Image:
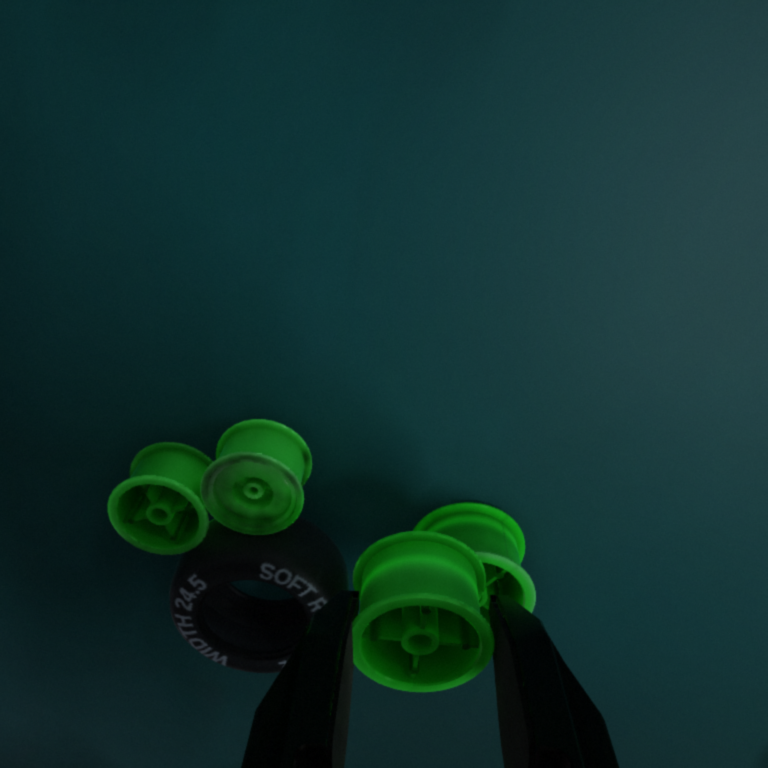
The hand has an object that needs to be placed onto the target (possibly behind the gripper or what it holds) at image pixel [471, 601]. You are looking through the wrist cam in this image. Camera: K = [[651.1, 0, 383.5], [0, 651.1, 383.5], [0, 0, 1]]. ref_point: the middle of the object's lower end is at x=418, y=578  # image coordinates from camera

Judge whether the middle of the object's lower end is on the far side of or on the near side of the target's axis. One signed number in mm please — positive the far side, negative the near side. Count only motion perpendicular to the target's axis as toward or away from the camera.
-11.0

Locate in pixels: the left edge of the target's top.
x=407, y=603

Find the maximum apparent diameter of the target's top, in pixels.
129

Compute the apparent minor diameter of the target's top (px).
91

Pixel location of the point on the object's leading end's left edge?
x=353, y=581

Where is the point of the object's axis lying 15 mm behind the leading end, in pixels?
x=419, y=627

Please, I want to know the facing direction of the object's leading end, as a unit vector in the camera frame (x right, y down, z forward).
[0.03, -0.51, 0.86]

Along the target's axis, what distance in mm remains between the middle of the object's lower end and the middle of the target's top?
2.2 mm

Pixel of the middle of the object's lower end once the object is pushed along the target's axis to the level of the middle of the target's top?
x=418, y=572
